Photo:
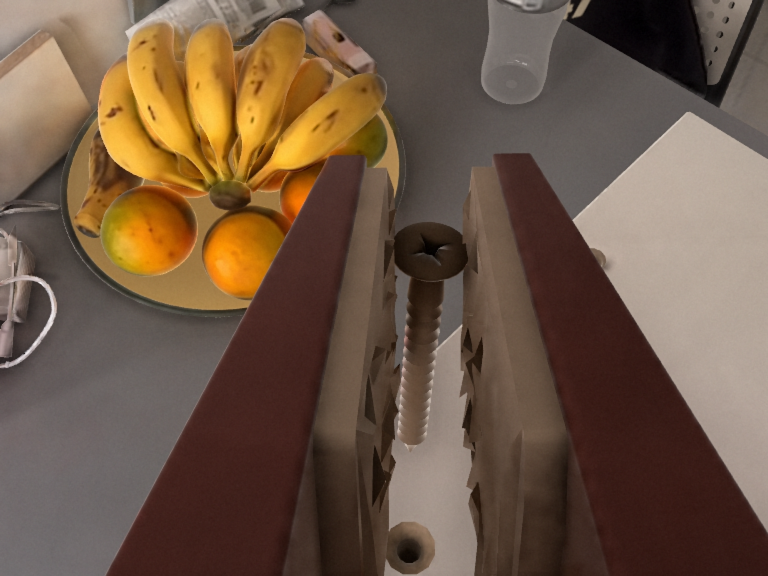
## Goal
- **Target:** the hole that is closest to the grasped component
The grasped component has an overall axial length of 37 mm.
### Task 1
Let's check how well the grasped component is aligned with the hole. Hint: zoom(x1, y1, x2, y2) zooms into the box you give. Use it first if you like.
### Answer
zoom(220, 236, 560, 576)
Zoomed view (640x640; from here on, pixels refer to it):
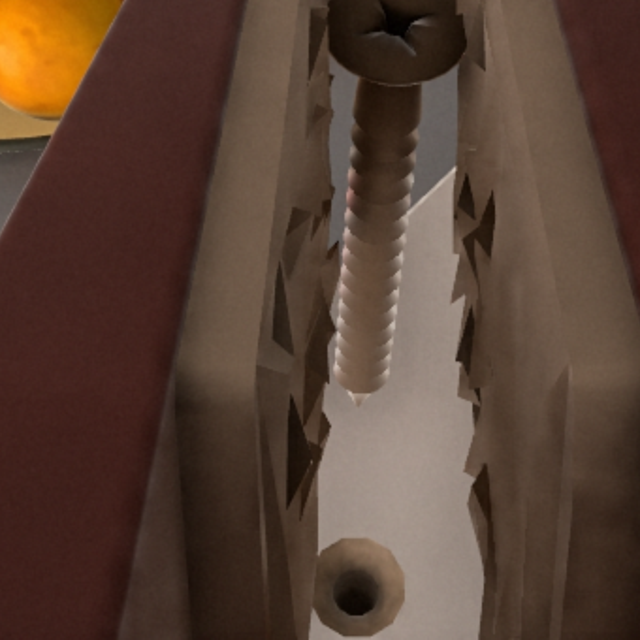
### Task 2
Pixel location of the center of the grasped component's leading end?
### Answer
x=357, y=408
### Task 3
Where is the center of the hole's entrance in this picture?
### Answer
x=356, y=586
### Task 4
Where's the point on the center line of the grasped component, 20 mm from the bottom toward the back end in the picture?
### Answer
x=375, y=230
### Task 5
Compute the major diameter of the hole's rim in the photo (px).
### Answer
86
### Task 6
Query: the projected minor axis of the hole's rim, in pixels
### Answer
81
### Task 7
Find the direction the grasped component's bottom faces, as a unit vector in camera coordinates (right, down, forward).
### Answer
[-0.02, 0.67, 0.74]
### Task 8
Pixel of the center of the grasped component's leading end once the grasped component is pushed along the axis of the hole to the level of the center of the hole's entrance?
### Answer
x=350, y=494
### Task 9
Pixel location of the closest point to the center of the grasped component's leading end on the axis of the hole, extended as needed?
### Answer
x=365, y=516
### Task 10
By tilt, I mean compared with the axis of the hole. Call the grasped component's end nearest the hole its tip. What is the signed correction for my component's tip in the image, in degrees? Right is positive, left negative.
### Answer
1.6°
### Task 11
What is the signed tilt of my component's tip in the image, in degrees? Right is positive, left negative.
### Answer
-1.6°
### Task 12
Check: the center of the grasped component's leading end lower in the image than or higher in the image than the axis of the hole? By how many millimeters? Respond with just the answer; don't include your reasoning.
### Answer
7 mm higher
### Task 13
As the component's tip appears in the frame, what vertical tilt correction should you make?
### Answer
Tip tilted up
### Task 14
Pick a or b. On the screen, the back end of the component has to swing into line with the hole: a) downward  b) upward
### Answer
a
